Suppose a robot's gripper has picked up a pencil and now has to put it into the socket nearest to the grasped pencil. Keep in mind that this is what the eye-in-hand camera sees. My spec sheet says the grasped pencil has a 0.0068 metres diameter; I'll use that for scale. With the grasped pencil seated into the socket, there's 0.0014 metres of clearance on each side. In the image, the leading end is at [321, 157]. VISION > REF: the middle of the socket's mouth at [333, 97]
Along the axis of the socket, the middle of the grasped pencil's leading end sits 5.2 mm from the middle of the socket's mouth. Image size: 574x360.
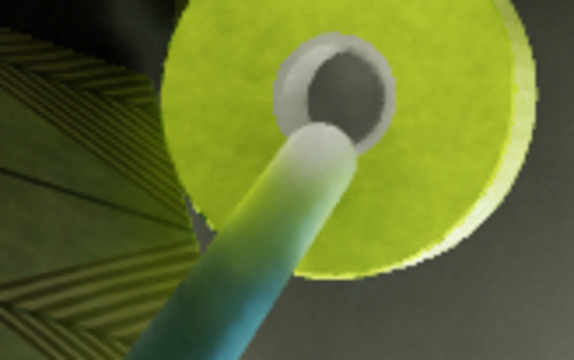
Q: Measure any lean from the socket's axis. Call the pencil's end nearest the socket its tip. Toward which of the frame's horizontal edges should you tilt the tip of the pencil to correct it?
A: Toward the bottom edge
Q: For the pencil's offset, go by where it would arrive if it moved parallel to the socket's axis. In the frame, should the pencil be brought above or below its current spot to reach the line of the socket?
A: Above
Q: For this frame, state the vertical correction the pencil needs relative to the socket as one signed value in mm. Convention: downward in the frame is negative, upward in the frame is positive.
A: +5 mm
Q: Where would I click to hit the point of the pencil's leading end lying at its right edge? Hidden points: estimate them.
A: [358, 157]
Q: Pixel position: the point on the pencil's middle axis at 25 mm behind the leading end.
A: [270, 231]
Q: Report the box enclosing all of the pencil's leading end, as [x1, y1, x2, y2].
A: [284, 120, 358, 194]
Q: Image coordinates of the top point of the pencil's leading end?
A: [320, 120]
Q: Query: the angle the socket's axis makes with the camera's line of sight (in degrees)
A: 10.0
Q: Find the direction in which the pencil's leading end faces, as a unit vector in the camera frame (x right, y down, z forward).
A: [0.26, -0.42, 0.87]
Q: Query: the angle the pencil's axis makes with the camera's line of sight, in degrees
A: 16.8
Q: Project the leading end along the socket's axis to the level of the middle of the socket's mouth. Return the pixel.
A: [331, 157]
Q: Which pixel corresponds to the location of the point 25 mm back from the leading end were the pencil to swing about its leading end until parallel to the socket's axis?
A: [266, 158]
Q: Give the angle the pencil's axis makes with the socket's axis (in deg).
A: 13.7
